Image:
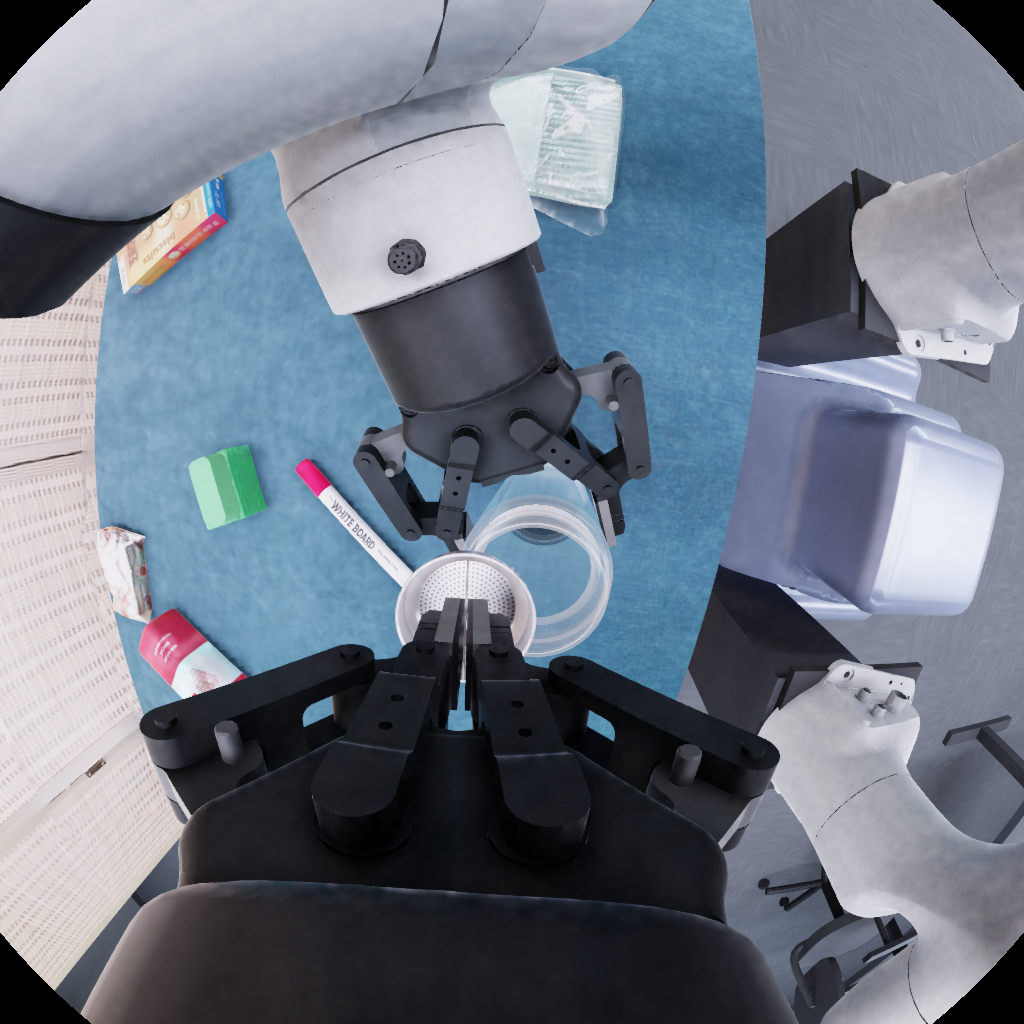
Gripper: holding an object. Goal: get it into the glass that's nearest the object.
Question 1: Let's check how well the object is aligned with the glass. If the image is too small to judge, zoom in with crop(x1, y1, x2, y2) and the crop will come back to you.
crop(300, 390, 670, 760)
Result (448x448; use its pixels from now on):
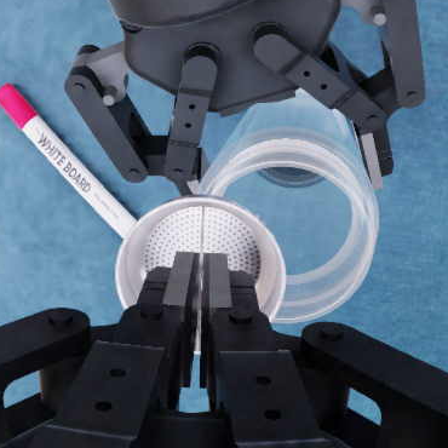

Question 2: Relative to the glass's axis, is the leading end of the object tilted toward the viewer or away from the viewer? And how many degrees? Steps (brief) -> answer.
If it were straight, the object would be seen about 27° from end-on
It's seen about 21° from end-on
Its tail end leans 27 - 21 = 6° toward the viewer, so its leading end points away from the viewer
So: 6° away

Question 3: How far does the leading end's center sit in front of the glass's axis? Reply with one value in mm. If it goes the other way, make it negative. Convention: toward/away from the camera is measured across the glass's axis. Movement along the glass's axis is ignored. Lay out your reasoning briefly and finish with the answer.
Leading end at [202, 263], glass at [282, 246]
Gap along the axis ≈ 12.9 mm
Pushed straight in, it lands at [209, 247]
Its miss has a component of 21.1 px away from the viewer
Scale that way ≈ 2.69 px/mm
Offset = 21.1 / 2.69 = 7.8 mm
So: -7.8

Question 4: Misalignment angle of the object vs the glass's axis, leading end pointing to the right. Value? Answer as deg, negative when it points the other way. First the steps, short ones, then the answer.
Leading end at [202, 263]
30 mm back along its center line: [197, 302]
If it were straight, that would be at [182, 309]
The difference has a component of 13.5 px to the right
At about 3.71 px/mm, that's 13.5 / 3.71 = 3.6 mm
Its tail end leans asin(3.6 / 30) = 7° that way, so its leading end points to the left
So: -7

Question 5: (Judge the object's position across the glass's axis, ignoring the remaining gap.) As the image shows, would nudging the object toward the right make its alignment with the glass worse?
No

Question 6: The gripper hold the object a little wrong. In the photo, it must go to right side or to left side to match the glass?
Right side
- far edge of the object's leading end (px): [188, 319]
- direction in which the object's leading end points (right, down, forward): [-0.05, -0.16, 0.99]
